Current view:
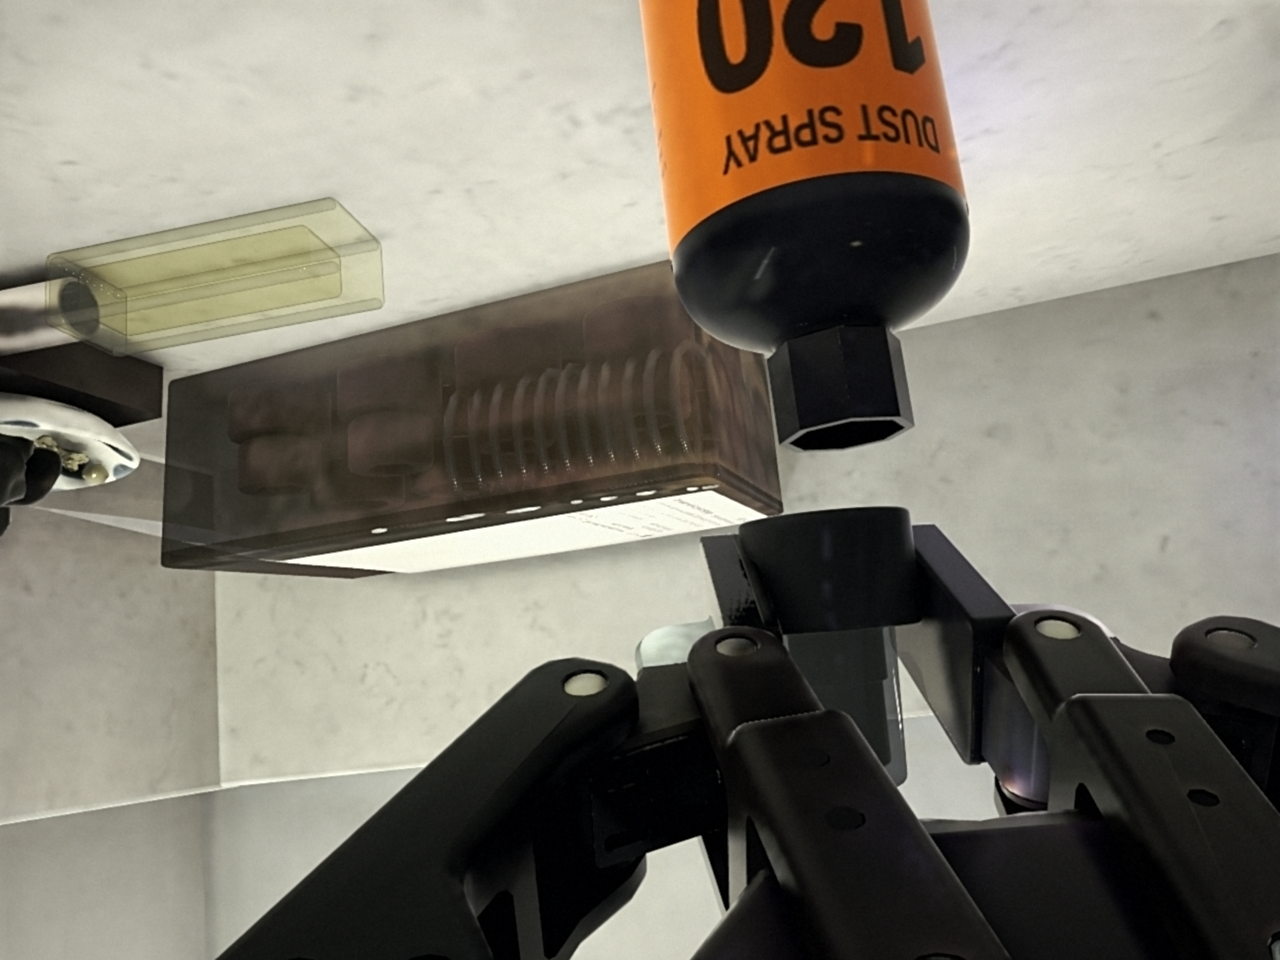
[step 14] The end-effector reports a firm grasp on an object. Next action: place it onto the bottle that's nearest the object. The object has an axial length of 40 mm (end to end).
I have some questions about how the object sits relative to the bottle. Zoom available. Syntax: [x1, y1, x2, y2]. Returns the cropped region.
[540, 310, 940, 710]
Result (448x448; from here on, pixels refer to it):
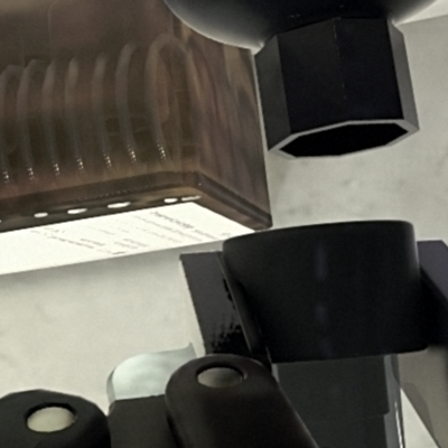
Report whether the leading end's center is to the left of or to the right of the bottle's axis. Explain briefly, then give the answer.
Leading end at (316, 231), bottle at (342, 140)
Gap along the axis ≈ 12.0 mm
Pushed straight on, it lands at (303, 146)
Its miss has a component of 39.3 px left
Scale that way ≈ 7.34 px/mm
Offset = 39.3 / 7.34 = 5.4 mm
Answer: left
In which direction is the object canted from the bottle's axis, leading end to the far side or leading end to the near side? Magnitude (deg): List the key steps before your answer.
If it were straight, the object would be seen about 81° from end-on
It's seen about 85° from end-on
Its back end leans 85 - 81 = 4° to the far side, so its leading end points to the near side
Answer: near side, 4°
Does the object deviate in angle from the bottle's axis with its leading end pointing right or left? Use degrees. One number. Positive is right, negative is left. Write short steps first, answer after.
Leading end at (316, 231)
20 mm back along its center line: (332, 379)
If it were straight, that would be at (338, 378)
The difference has a component of 6.6 px left
At about 7.58 px/mm, that's 6.6 / 7.58 = 0.9 mm
Its back end leans asin(0.9 / 20) = 3° that way, so its leading end points right
Answer: 3
